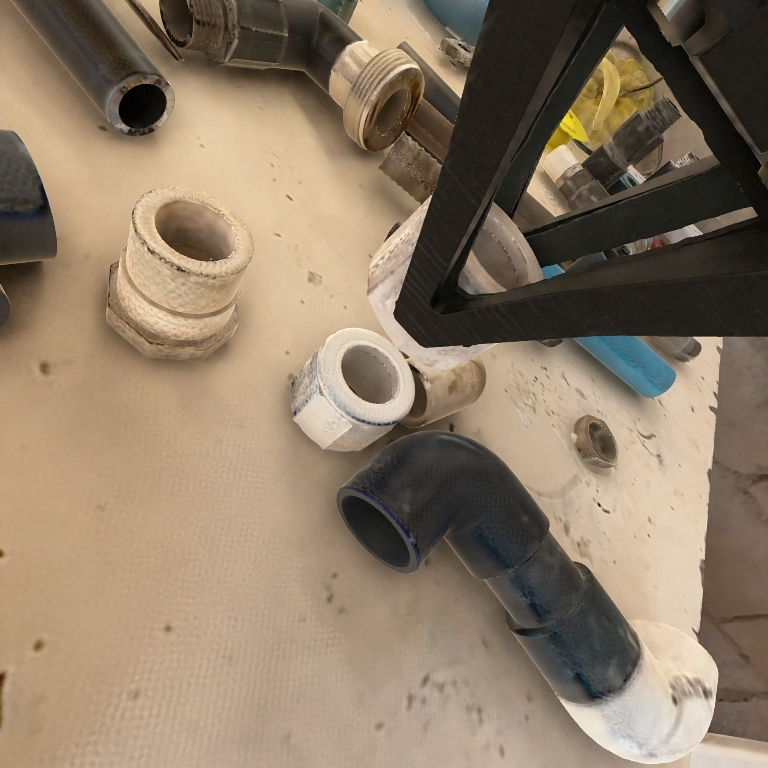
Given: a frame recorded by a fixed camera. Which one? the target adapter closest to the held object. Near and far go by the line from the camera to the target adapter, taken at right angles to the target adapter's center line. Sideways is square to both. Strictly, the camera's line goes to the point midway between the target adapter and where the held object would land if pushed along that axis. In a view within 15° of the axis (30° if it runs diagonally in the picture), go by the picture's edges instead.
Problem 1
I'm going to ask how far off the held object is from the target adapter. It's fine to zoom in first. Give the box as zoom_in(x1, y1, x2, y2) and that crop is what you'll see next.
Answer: zoom_in(180, 190, 540, 550)
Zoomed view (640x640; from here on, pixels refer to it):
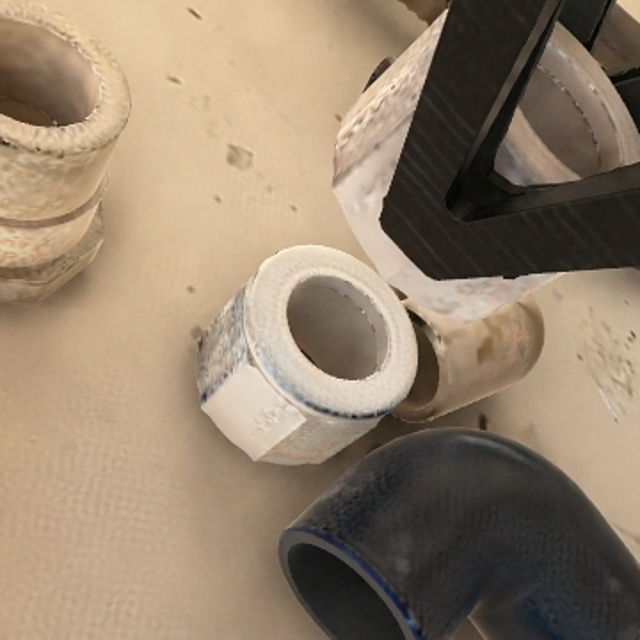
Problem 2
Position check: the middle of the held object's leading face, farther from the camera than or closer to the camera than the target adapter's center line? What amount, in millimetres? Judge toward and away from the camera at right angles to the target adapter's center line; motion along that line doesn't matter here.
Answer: 2 mm closer
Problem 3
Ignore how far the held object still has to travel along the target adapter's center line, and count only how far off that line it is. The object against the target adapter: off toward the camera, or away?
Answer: toward the camera
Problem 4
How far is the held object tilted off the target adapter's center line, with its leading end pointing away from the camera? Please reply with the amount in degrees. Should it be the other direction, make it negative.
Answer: -2
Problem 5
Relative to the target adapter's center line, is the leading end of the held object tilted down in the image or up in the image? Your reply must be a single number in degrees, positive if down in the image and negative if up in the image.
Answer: -6
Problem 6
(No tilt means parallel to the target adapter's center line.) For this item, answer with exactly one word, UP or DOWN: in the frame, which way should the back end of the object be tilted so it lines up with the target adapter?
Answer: UP
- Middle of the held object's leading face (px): (430, 211)
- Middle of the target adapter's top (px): (339, 326)
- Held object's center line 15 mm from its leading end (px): (500, 157)
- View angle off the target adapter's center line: 43°
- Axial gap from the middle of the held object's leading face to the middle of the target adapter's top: 36 mm
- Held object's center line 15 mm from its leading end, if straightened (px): (492, 150)
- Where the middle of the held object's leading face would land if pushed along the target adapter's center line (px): (319, 317)
